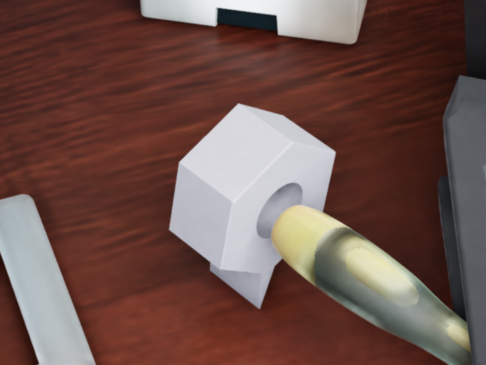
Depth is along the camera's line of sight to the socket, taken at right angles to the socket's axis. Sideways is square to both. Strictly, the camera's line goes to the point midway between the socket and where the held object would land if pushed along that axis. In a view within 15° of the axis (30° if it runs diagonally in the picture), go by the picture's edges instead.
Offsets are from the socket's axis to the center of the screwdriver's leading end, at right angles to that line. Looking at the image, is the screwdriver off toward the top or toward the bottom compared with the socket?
It's off toward the bottom of the image.
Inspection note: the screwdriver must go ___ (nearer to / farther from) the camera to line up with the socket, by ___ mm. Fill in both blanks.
Farther from, 3.4 mm
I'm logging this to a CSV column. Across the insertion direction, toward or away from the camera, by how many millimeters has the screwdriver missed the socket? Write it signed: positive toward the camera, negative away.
3.4
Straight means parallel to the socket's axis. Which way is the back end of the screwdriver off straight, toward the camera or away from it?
Away from the camera, by 6°.
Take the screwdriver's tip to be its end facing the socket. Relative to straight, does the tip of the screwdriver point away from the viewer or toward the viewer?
toward
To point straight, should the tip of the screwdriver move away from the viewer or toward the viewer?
away
